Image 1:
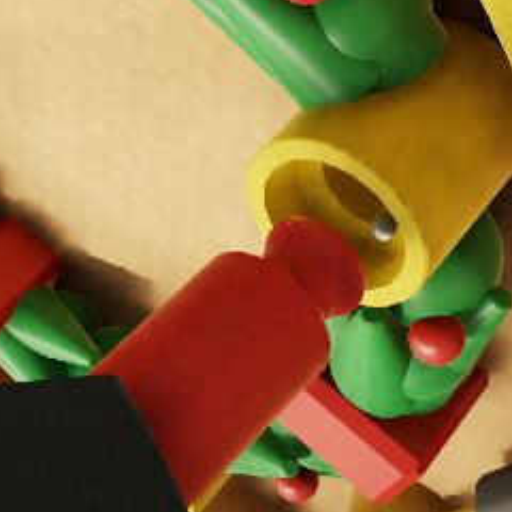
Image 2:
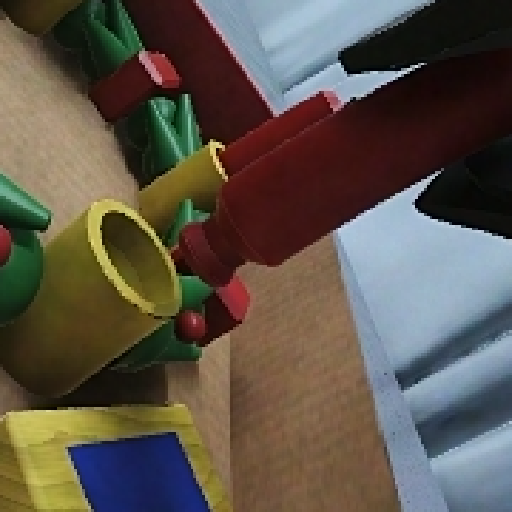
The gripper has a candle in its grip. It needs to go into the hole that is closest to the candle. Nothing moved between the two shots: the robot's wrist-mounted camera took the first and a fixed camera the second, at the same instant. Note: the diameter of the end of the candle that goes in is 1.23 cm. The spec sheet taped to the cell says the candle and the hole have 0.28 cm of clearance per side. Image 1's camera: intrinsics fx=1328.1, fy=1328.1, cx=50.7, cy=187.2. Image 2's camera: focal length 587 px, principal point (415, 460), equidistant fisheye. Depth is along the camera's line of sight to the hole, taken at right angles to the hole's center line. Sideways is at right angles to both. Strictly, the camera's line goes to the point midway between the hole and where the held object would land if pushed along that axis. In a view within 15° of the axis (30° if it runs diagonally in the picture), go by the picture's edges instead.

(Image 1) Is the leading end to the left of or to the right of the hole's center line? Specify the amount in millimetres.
right, 1.7 mm
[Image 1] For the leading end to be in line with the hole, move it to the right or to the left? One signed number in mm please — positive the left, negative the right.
1.7
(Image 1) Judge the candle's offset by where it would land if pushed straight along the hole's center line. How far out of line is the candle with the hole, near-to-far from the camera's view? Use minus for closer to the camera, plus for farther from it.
-6.2 mm
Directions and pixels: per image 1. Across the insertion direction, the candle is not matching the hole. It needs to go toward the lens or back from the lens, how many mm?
Back from the lens, 6.2 mm.
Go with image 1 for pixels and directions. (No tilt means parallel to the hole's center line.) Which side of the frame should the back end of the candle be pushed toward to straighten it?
Right
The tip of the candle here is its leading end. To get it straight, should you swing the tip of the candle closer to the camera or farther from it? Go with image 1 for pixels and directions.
farther
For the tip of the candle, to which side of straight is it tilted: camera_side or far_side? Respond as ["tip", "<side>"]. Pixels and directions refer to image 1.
["tip", "camera_side"]
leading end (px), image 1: (323, 258)
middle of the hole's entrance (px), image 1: (332, 225)
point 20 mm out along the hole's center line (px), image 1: (233, 335)
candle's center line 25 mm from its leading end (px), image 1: (174, 404)
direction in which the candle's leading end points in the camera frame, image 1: [0.69, -0.55, 0.47]
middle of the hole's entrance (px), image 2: (138, 256)
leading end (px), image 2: (197, 260)
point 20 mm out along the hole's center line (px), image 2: (236, 189)
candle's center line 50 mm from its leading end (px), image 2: (474, 96)
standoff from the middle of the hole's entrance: 8.9 mm
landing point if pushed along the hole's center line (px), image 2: (156, 289)
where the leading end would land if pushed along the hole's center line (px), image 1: (366, 209)
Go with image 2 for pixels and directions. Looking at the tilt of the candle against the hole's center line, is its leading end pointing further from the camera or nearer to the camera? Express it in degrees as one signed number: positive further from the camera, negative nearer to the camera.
-3
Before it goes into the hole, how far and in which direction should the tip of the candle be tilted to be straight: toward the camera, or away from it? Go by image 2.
3° away from the camera
